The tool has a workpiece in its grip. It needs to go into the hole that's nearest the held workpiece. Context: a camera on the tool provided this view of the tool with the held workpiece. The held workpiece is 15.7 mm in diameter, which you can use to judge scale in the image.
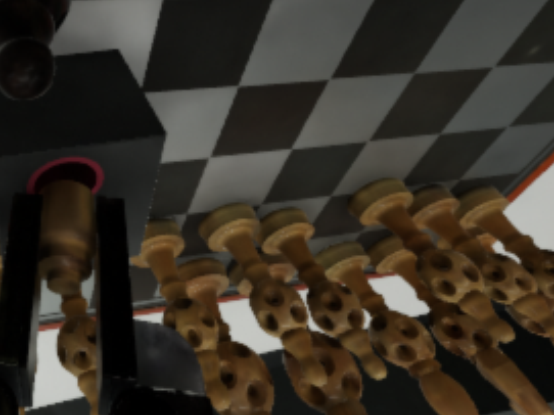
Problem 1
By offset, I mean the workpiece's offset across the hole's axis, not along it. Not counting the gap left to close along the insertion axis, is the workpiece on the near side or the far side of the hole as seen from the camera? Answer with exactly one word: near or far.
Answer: far

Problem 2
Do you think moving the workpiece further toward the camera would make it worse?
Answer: No

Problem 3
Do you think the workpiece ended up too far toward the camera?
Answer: No

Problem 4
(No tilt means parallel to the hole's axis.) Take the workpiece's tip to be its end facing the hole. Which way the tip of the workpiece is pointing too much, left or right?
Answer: It points too much to the right.

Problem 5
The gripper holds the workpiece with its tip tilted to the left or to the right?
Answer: The tip is tilted to the right.
